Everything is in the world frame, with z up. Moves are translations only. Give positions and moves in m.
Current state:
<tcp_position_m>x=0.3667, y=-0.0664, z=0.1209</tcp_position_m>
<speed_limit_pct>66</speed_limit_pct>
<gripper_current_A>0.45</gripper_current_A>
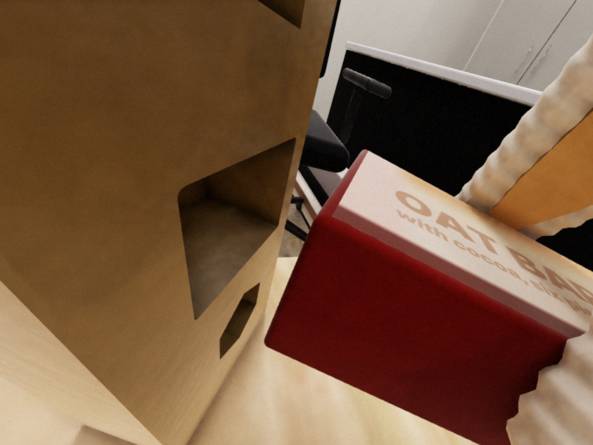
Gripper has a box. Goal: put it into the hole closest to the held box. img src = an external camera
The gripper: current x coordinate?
0.3667
